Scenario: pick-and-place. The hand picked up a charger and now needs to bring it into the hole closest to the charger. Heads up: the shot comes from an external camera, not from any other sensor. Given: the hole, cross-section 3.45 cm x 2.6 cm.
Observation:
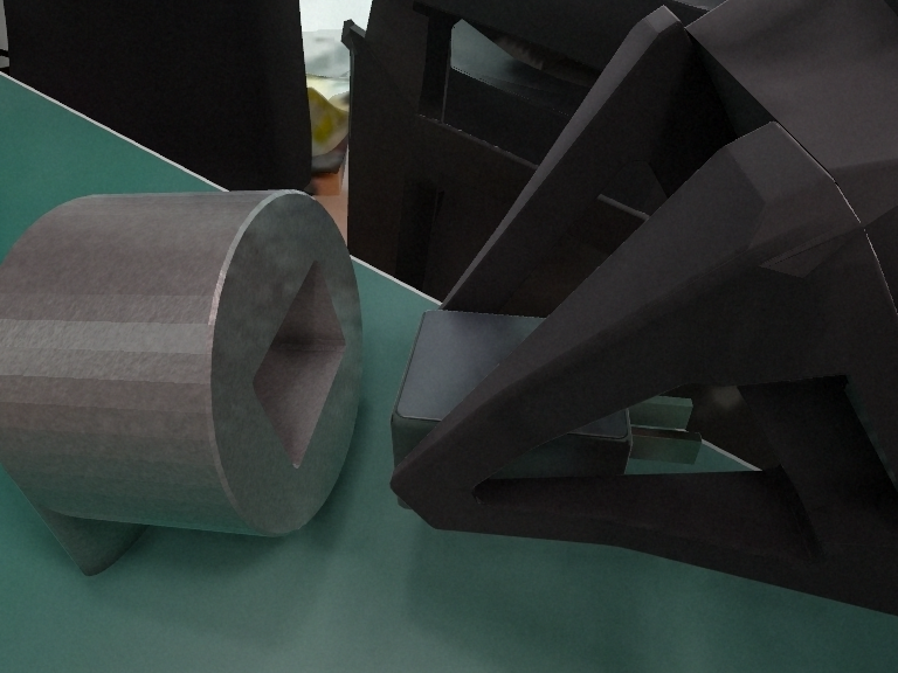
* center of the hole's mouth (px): (307, 361)
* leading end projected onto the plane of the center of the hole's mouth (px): (316, 399)
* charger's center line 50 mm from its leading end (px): (667, 428)
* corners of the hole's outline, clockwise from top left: (316, 255), (346, 345), (297, 472), (250, 384)

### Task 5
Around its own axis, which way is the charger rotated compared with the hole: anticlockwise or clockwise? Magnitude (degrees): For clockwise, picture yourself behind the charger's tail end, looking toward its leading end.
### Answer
clockwise, 8°

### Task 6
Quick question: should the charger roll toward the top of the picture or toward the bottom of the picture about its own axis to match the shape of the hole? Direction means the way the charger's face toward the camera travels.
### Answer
down

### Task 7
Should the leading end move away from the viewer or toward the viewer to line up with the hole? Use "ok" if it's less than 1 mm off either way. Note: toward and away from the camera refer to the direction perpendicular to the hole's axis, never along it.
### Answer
toward

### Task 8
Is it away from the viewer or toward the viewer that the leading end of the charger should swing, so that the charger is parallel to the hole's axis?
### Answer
away

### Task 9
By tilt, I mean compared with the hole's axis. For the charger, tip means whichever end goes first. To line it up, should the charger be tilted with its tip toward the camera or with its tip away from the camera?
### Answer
Tilt it 5° with its tip away from the camera.

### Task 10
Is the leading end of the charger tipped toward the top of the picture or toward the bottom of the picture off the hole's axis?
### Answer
up
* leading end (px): (409, 403)
